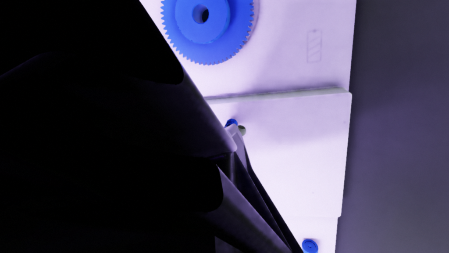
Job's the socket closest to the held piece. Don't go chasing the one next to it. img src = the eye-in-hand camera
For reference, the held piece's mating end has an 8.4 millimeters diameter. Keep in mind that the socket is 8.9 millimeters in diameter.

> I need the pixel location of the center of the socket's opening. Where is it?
[240, 130]

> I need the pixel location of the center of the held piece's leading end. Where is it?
[232, 123]

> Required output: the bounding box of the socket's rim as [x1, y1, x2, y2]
[234, 125, 246, 136]

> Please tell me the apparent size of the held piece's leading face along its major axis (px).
11 px

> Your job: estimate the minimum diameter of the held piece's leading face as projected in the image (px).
10 px

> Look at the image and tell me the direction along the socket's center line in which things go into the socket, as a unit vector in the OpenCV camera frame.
[0.19, -0.38, 0.90]

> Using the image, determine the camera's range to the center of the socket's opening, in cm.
15.3 cm

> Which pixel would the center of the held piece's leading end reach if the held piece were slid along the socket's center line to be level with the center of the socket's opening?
[232, 121]

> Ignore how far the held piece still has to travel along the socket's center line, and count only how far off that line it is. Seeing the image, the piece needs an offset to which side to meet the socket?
The right

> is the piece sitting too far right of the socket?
no

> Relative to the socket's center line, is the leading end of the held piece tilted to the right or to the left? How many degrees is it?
Unclear from this view: probably between 6° left and 44° right. A closer look or another angle would help.

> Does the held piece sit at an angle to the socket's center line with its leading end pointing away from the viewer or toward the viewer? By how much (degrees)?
Can't tell exactly from this view: probably between 31° toward and 19° away. I'd look again from closer, or from another side.

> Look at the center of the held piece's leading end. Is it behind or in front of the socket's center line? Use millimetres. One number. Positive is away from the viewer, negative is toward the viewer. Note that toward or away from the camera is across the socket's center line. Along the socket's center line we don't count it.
-5

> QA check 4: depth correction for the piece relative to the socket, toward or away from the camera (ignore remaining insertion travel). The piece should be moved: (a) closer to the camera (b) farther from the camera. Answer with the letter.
b
